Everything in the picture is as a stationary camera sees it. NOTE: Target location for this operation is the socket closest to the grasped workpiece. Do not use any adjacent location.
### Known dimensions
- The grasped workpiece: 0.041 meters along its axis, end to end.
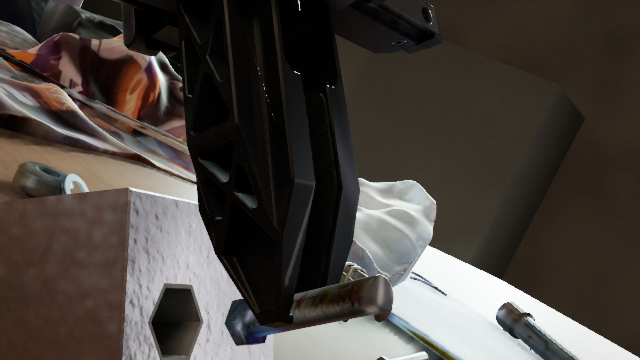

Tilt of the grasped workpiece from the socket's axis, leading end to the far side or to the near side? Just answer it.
Far side

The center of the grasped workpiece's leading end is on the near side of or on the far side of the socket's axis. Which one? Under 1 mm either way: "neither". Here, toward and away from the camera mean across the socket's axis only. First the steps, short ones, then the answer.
Leading end at (242, 323), socket at (177, 322)
Gap along the axis ≈ 12.4 mm
Pushed straight in, it lands at (200, 322)
Its miss has a component of 23.2 px to the far side
Scale that way ≈ 2.78 px/mm
Offset = 23.2 / 2.78 = 8.3 mm
=> Far side

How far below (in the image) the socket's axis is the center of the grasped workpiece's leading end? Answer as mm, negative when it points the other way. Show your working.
Leading end at (242, 323), socket at (177, 322)
Gap along the axis ≈ 12.4 mm
Pushed straight in, it lands at (200, 322)
Its miss has a component of 0.1 px toward the bottom of the picture
Scale that way ≈ 4.34 px/mm
Offset = 0.1 / 4.34 = 0.0 mm
=> 0.0

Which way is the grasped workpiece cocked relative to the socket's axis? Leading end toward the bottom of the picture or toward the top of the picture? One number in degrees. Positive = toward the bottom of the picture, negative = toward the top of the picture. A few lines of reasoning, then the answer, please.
Leading end at (242, 323)
30 mm back along its center line: (341, 301)
If it were straight, that would be at (358, 324)
The difference has a component of 22.7 px toward the top of the picture
At about 4.88 px/mm, that's 22.7 / 4.88 = 4.7 mm
Its tail end leans asin(4.7 / 30) = 9° that way, so its leading end points toward the bottom of the picture
=> 9
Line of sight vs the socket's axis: 49°
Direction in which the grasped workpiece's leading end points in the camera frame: [-0.75, 0.27, 0.61]
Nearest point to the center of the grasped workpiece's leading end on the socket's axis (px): (220, 322)
